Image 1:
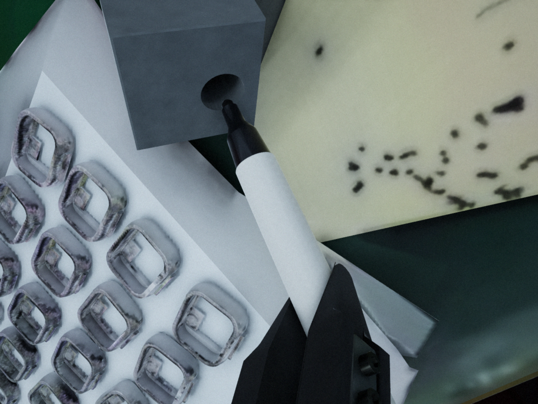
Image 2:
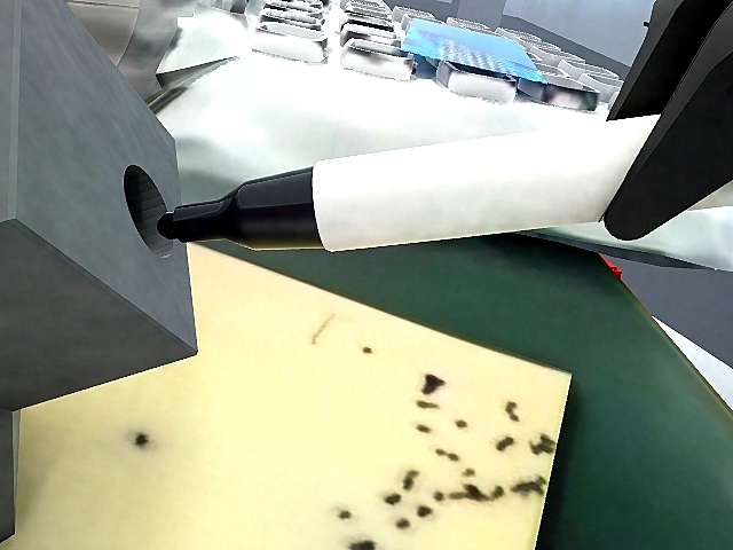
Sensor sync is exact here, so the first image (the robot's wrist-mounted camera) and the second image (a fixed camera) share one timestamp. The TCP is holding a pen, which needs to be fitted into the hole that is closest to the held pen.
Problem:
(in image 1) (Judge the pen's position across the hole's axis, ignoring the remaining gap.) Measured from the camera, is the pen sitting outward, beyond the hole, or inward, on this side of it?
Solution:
Outward
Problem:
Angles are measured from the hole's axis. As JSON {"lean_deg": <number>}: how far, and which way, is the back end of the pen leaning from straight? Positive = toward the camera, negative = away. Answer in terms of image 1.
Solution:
{"lean_deg": -11}
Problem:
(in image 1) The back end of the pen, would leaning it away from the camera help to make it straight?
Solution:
No
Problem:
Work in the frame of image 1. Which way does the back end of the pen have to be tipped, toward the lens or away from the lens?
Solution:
Toward the lens
